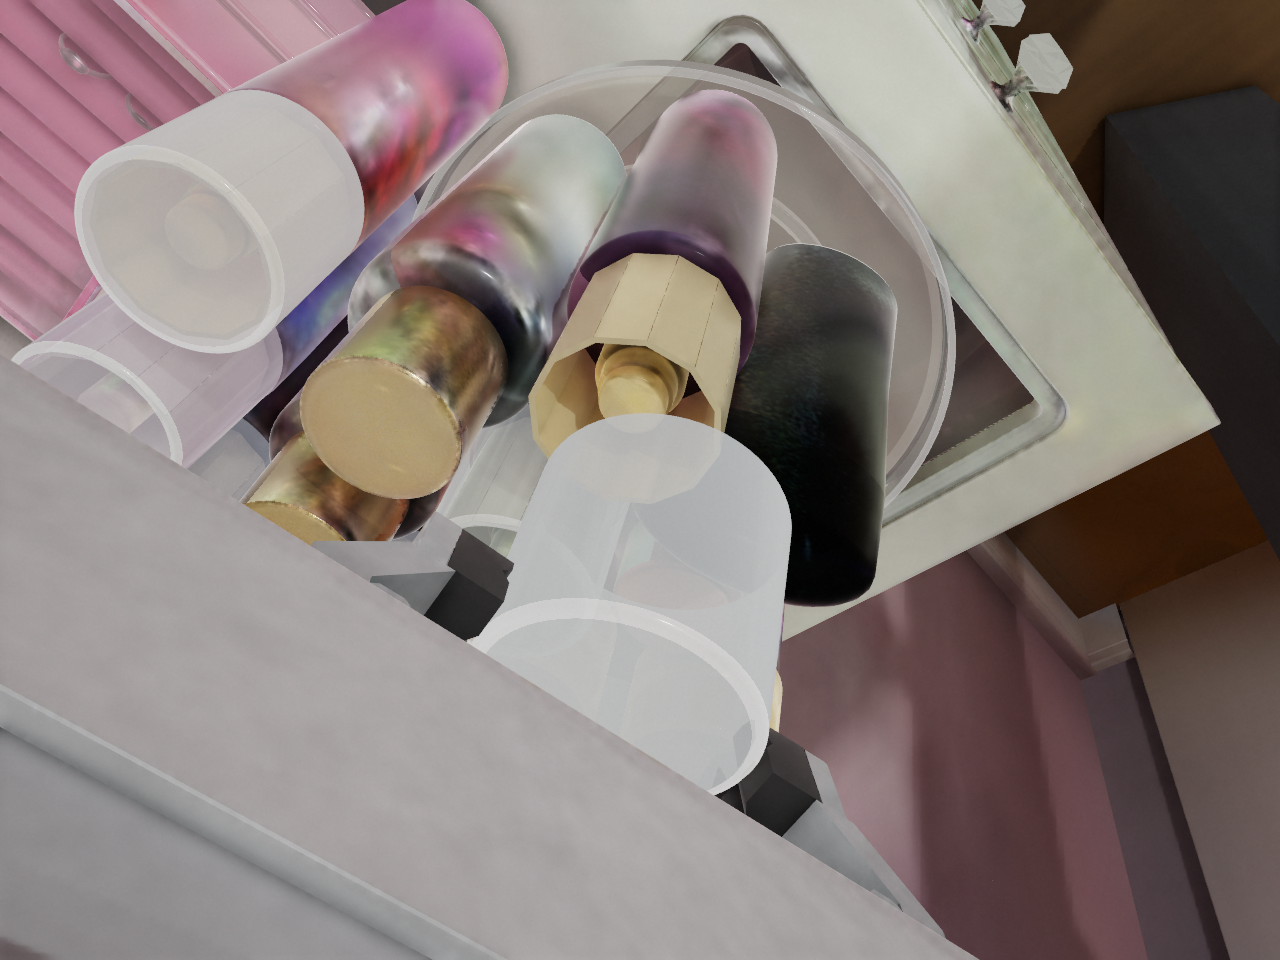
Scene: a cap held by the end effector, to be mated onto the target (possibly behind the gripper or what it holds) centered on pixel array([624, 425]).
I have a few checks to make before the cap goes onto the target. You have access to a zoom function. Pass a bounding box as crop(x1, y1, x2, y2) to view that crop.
crop(470, 310, 1040, 880)
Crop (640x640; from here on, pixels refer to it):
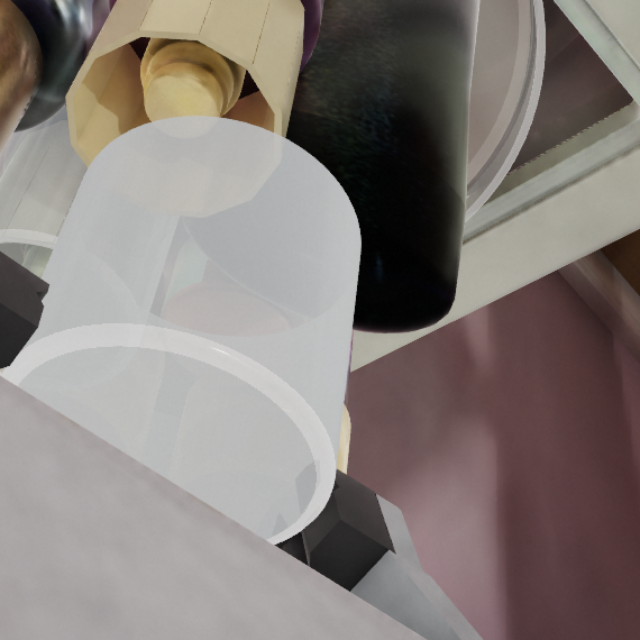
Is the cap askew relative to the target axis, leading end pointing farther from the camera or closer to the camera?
closer
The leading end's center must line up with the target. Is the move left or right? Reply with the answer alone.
left
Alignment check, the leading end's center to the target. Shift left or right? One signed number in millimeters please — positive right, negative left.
-13
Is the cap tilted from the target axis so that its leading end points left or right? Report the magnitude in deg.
0°
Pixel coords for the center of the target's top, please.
(173, 129)
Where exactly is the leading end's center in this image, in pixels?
(216, 234)
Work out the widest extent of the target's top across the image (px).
220
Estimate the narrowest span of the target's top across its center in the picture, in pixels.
180
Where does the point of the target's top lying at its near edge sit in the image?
(200, 34)
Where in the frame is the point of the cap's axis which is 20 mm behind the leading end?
(192, 318)
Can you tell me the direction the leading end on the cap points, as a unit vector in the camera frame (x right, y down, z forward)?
[0.20, -0.62, 0.76]
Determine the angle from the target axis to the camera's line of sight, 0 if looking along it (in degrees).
35
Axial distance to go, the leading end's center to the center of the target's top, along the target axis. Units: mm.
29 mm
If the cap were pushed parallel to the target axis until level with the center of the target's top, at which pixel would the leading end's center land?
(240, 140)
